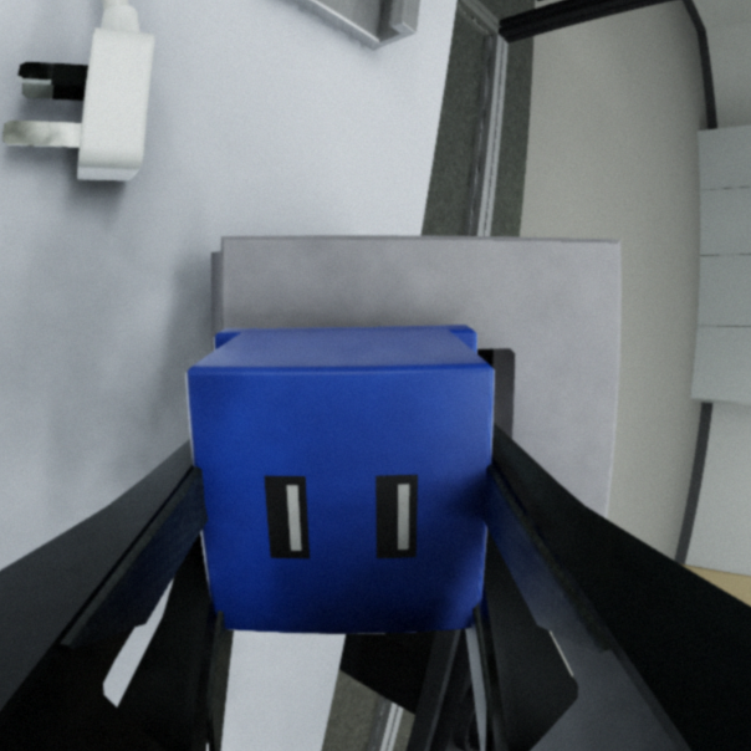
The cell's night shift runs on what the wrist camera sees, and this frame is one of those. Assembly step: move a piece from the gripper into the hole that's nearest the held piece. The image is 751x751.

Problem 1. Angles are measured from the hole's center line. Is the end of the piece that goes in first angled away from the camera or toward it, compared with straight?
toward

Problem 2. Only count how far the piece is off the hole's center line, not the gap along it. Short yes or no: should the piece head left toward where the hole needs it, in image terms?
No

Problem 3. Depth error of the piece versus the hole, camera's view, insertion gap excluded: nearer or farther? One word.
nearer
